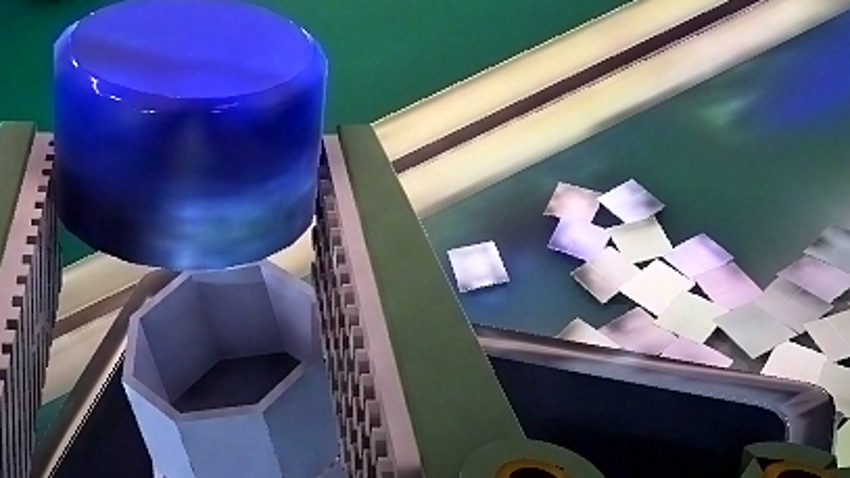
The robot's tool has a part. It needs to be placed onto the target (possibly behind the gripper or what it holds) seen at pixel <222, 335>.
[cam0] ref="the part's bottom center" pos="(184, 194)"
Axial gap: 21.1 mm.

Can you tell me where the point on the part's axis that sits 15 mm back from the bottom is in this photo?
(188, 90)
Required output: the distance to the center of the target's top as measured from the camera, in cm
19.5 cm
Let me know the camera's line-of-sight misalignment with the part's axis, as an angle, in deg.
59.1
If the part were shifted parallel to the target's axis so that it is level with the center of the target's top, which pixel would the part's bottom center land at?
(221, 310)
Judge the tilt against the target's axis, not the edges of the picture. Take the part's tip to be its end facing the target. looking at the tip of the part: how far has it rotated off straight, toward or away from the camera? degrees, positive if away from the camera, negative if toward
-6.6°
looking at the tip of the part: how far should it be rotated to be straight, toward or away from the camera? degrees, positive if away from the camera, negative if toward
+6.6°
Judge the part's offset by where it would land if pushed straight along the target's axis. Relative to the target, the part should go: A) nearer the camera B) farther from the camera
A
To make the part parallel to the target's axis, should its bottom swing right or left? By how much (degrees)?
17.7° right
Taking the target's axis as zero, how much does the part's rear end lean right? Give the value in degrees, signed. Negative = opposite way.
17.7
